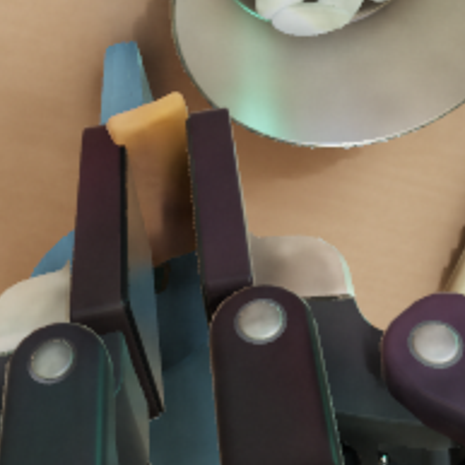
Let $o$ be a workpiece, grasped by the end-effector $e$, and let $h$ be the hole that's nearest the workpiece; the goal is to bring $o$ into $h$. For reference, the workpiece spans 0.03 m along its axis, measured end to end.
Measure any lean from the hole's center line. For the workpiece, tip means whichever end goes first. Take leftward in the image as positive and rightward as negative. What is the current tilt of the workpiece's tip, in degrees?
5°
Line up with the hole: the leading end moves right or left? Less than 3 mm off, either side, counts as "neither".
Left
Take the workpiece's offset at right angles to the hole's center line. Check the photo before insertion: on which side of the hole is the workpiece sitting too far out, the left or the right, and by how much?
The right, 9.5 mm
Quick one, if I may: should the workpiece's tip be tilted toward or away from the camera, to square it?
Away
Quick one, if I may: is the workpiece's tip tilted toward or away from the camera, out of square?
Toward
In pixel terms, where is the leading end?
x=176, y=254
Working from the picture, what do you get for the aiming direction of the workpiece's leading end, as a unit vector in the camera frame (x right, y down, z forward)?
[0.13, 0.87, 0.48]
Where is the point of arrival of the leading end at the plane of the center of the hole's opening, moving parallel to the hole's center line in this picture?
x=181, y=271
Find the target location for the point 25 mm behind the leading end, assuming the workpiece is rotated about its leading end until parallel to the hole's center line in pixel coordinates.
x=140, y=142
